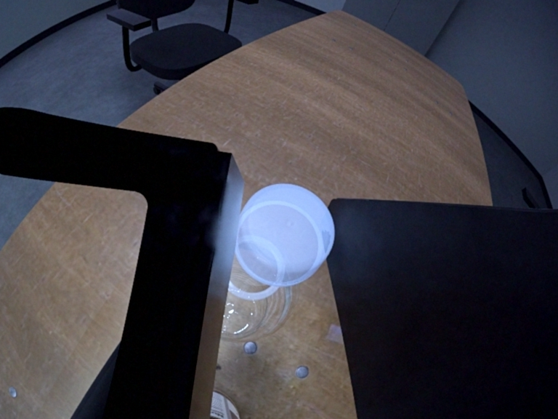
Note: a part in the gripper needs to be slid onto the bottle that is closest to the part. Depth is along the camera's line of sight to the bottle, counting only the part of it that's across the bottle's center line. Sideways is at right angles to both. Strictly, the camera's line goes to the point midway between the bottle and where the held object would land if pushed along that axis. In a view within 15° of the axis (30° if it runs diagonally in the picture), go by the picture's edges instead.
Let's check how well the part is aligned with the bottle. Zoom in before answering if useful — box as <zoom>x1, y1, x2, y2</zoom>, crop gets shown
<zoom>180, 190, 360, 370</zoom>
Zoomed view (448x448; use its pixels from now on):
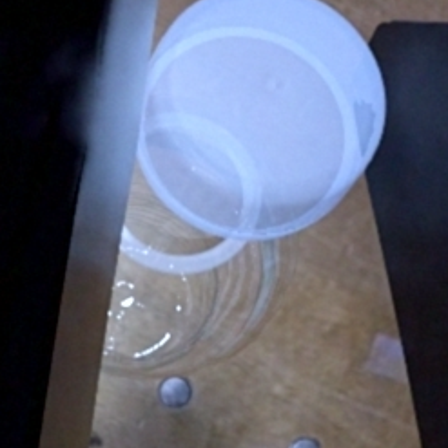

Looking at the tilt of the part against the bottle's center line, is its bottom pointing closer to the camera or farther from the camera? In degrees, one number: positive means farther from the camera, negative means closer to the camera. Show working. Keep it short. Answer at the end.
Bottom at (247, 128)
10 mm back along its center line: (266, 98)
If it were straight, that would be at (270, 93)
The difference has a component of 5.6 px closer to the camera
At about 8.01 px/mm, that's 5.6 / 8.01 = 0.7 mm
Its tail end leans asin(0.7 / 10) = 4° that way, so its bottom points farther from the camera
Answer: 4

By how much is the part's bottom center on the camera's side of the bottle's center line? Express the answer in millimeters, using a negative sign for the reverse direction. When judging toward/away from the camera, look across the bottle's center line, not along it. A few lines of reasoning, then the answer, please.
Bottom at (247, 128), bottle at (179, 189)
Gap along the axis ≈ 35.0 mm
Pushed straight on, it lands at (198, 202)
Its miss has a component of 2.7 px closer to the camera
Scale that way ≈ 5.46 px/mm
Offset = 2.7 / 5.46 = 0.5 mm
Answer: 0.5

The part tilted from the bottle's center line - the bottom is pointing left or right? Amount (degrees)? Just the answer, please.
0 deg
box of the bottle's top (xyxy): [93, 111, 262, 272]
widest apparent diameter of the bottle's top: 172 px
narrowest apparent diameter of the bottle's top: 160 px
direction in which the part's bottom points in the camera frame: [-0.21, 0.43, 0.88]
